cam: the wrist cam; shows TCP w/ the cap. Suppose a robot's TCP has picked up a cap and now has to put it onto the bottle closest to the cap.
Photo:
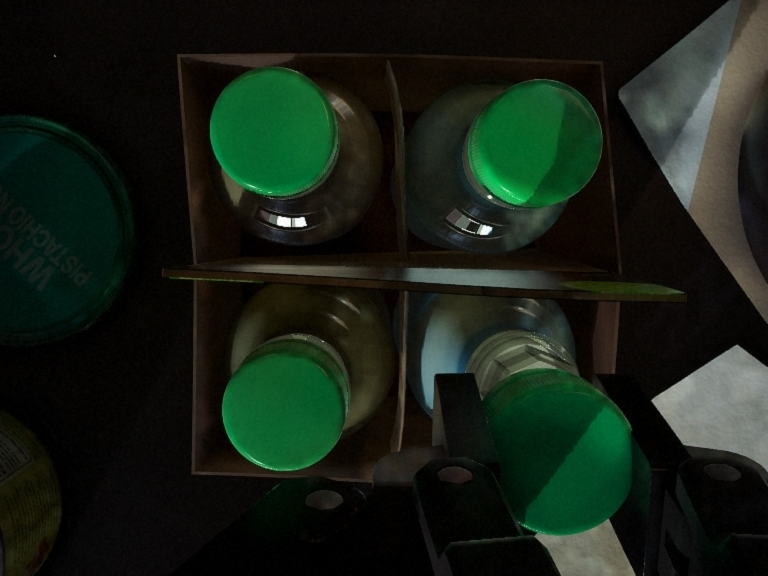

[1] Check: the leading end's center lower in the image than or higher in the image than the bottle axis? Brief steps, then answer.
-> Leading end at (540, 436), bottle at (540, 403)
Gap along the axis ≈ 22.6 mm
Pushed straight on, it lands at (517, 411)
Its miss has a component of 7.4 px down in the image
Scale that way ≈ 4.8 px/mm
Offset = 7.4 / 4.8 = 1.5 mm
So: Lower
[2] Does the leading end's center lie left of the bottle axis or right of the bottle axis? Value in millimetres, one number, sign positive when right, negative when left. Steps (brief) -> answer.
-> Leading end at (540, 436), bottle at (540, 403)
Gap along the axis ≈ 22.6 mm
Pushed straight on, it lands at (517, 411)
Its miss has a component of 22.5 px left
Scale that way ≈ 4.82 px/mm
Offset = 22.5 / 4.82 = 4.7 mm
So: -4.7
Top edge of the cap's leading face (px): (540, 367)
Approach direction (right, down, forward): [-0.03, -0.06, 1.00]
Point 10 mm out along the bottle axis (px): (550, 413)
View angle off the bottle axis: 16°
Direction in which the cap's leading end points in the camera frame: [-0.02, -0.05, 1.00]
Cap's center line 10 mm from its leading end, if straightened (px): (552, 449)
